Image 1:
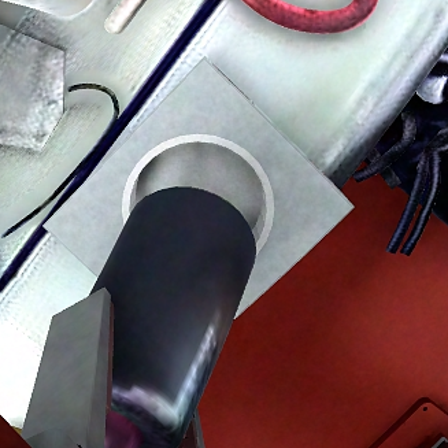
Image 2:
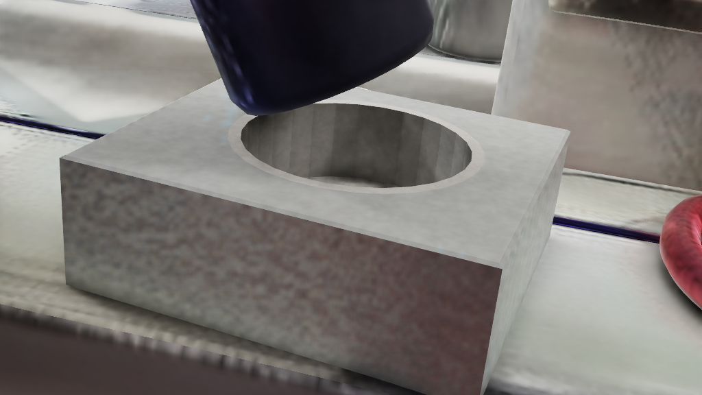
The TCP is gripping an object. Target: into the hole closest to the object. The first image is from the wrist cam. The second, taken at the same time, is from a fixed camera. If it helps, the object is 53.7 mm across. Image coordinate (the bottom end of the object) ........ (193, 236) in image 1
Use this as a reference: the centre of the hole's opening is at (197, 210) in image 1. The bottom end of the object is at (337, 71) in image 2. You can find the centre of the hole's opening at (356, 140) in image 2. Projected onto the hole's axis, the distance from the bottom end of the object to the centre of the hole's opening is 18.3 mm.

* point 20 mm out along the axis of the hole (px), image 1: (196, 222)
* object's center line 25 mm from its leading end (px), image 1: (175, 278)
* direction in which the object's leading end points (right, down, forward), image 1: [0.38, -0.52, 0.77]
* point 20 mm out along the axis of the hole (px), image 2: (363, 65)
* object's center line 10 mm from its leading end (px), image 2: (321, 33)
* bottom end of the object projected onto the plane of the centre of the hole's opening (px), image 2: (331, 140)
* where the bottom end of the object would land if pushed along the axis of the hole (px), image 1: (194, 224)
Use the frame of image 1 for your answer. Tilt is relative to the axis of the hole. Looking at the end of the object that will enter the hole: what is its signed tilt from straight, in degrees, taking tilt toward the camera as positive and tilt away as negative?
24°
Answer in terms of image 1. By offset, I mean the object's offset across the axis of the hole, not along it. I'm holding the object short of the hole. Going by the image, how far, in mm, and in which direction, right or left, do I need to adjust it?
1 mm, right
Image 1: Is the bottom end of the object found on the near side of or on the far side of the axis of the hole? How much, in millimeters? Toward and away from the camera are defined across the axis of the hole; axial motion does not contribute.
far side, 7 mm
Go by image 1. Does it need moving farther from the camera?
No.
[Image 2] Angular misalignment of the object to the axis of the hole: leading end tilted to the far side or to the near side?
near side
